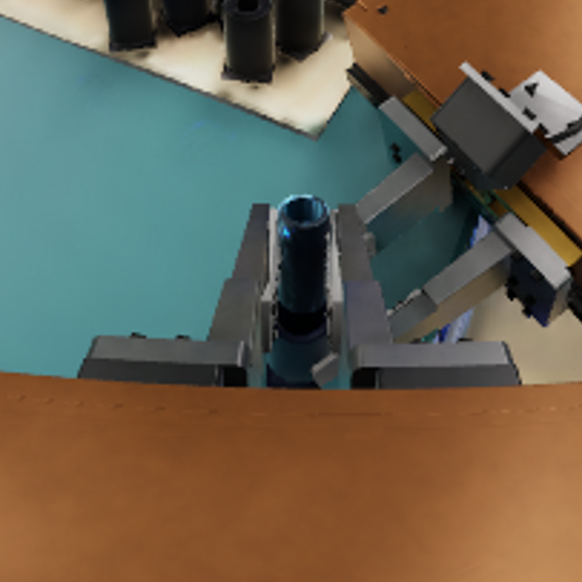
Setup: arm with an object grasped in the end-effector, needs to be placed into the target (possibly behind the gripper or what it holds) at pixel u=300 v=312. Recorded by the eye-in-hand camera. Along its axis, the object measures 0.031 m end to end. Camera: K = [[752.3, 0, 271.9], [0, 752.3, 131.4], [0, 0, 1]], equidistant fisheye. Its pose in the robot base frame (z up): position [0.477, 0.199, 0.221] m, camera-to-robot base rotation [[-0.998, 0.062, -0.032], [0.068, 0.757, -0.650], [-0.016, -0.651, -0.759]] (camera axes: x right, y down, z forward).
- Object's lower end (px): (302, 297)
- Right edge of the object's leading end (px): (326, 297)
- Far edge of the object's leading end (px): (303, 280)
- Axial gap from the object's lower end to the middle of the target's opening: 9 mm
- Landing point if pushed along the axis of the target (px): (302, 312)

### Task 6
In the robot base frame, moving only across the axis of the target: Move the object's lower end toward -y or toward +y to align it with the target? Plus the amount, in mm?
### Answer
0 mm

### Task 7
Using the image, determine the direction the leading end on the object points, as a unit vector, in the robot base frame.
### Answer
[0.01, 0.25, -0.97]

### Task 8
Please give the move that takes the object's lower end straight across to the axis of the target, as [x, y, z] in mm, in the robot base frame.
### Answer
[0.5, 0.0, 0.0]

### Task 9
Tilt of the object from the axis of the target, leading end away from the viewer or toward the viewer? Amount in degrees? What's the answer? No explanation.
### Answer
14.3° toward

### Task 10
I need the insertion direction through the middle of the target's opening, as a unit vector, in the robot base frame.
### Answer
[0.00, 0.00, -1.00]
